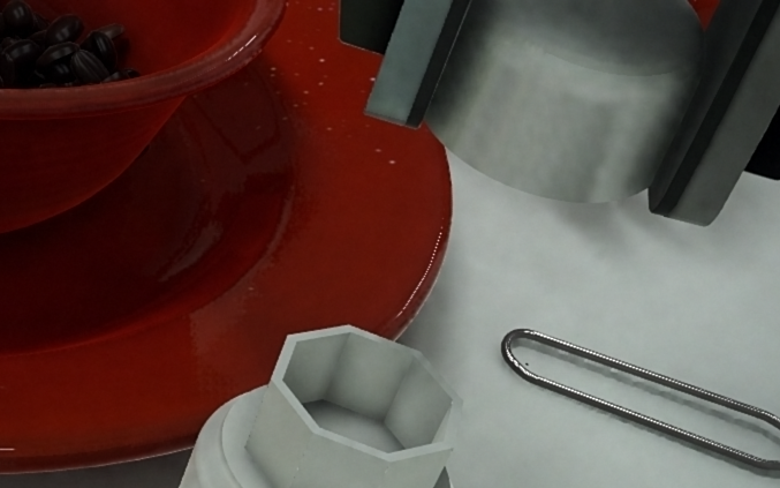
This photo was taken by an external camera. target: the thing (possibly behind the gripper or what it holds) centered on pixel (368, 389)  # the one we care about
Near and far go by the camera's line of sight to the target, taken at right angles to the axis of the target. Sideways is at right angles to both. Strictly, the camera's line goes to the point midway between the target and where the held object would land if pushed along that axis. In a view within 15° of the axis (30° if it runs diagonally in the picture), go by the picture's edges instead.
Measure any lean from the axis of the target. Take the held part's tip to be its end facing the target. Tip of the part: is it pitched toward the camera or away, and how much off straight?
Away, 7°
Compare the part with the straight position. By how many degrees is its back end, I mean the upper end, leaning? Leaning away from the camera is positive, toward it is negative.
-7°
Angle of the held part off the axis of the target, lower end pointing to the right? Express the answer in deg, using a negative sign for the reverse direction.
1
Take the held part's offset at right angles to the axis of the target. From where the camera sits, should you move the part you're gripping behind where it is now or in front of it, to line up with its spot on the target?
In front
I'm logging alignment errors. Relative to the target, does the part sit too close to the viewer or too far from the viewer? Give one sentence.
It sits too far from the viewer.
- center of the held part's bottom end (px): (540, 116)
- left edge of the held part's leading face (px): (419, 68)
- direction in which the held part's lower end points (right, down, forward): [-0.16, 0.64, 0.75]
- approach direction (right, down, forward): [-0.22, 0.71, 0.67]
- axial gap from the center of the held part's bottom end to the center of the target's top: 34.0 mm
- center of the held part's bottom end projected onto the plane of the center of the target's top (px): (441, 328)
